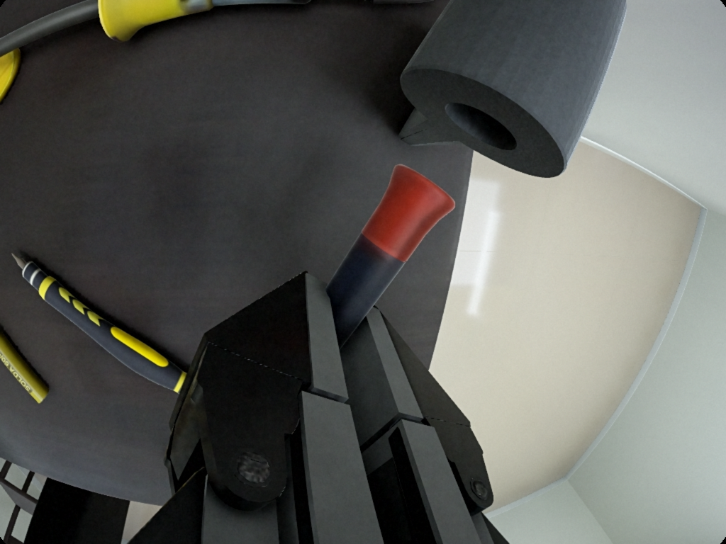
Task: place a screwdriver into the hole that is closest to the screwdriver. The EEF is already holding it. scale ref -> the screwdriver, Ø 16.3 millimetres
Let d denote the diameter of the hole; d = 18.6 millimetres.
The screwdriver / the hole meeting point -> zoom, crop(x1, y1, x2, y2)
crop(240, 60, 580, 400)
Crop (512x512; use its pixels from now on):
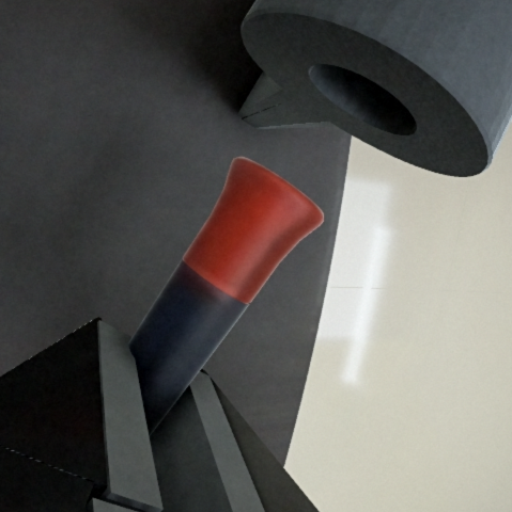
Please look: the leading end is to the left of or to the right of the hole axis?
Left
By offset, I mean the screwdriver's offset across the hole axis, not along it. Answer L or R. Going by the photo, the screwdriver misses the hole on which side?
L
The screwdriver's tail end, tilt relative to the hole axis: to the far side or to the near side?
Near side
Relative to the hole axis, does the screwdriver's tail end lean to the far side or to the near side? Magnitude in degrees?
Near side, 2 degrees
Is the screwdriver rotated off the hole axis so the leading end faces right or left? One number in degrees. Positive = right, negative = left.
4
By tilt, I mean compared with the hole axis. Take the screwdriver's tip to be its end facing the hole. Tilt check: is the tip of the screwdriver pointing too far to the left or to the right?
right
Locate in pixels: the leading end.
(281, 185)
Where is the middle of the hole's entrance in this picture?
(362, 100)
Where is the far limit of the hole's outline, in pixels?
(352, 115)
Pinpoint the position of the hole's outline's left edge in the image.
(308, 70)
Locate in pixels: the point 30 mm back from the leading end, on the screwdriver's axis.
(171, 345)
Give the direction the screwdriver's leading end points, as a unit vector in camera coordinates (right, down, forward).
[0.55, -0.80, -0.22]
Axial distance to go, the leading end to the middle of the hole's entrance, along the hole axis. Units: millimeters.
18.2 mm
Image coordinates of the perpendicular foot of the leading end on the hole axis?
(305, 199)
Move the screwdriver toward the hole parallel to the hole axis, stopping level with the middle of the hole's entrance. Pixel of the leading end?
(338, 87)
